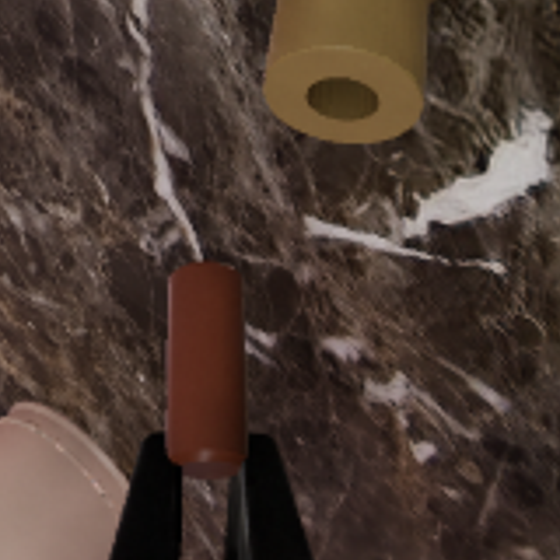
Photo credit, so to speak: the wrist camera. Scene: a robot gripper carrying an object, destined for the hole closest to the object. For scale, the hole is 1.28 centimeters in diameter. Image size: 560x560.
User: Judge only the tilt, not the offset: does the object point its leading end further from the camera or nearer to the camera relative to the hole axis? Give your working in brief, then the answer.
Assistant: If it were straight, the object would be seen about 68° from end-on
It's seen about 61° from end-on
Its back end leans 68 - 61 = 7° nearer to the camera, so its leading end points further from the camera
So: further

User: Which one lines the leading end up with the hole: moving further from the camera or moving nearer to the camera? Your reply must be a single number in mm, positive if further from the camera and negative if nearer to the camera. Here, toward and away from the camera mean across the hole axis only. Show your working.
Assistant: Leading end at [205, 275], hole at [342, 99]
Gap along the axis ≈ 35.2 mm
Pushed straight in, it lands at [241, 95]
Its miss has a component of 11.7 px further from the camera
Scale that way ≈ 3.26 px/mm
Offset = 11.7 / 3.26 = 3.6 mm
So: -3.6

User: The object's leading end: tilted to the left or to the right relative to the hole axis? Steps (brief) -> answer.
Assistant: Leading end at [205, 275]
30 mm back along its center line: [207, 457]
If it were straight, that would be at [168, 459]
The difference has a component of 39.5 px to the right
At about 6.83 px/mm, that's 39.5 / 6.83 = 5.8 mm
Its back end leans asin(5.8 / 30) = 11° that way, so its leading end points to the left
So: left

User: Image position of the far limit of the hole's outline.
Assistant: [337, 120]

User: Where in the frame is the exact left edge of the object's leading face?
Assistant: [168, 275]

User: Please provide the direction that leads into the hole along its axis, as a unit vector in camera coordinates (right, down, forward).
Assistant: [0.21, -0.91, 0.35]

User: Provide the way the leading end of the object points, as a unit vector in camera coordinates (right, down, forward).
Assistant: [0.02, -0.88, 0.47]

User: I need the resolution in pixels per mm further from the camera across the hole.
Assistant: 3.3
